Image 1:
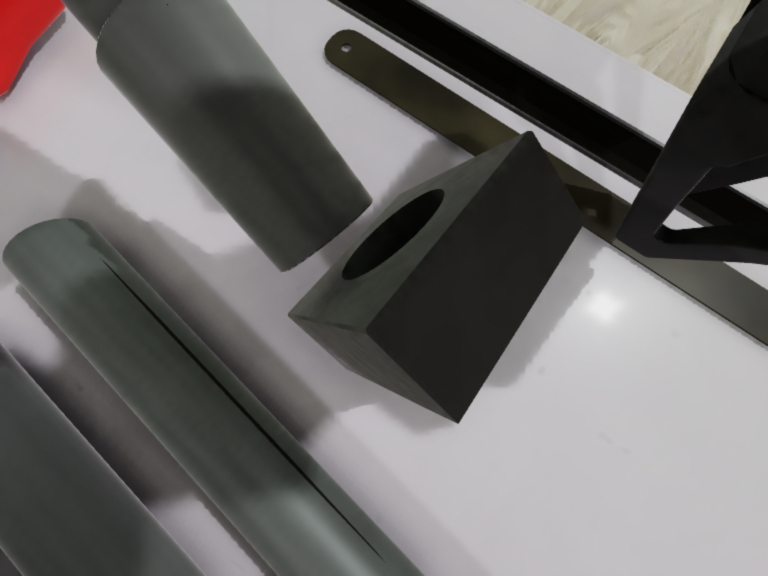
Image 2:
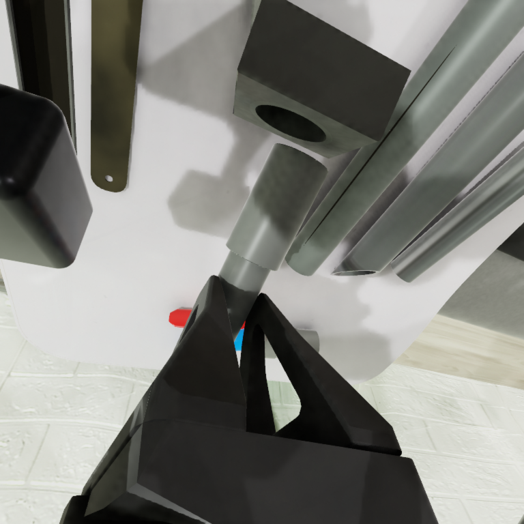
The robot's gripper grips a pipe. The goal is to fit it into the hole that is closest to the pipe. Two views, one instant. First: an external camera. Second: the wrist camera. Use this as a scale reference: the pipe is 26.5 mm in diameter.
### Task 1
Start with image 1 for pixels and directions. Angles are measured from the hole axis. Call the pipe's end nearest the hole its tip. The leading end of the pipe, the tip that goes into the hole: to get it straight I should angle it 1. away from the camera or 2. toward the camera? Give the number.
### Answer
1
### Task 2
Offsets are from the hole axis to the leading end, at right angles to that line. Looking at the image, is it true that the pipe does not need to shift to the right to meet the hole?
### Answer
No
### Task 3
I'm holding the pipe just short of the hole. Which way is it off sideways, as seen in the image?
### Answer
Left.
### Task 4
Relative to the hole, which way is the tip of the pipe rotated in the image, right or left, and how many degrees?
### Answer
Left, 4.0 degrees
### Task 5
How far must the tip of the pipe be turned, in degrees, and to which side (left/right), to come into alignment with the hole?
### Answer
4.0 degrees, right
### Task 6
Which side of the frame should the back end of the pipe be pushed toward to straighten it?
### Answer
Left
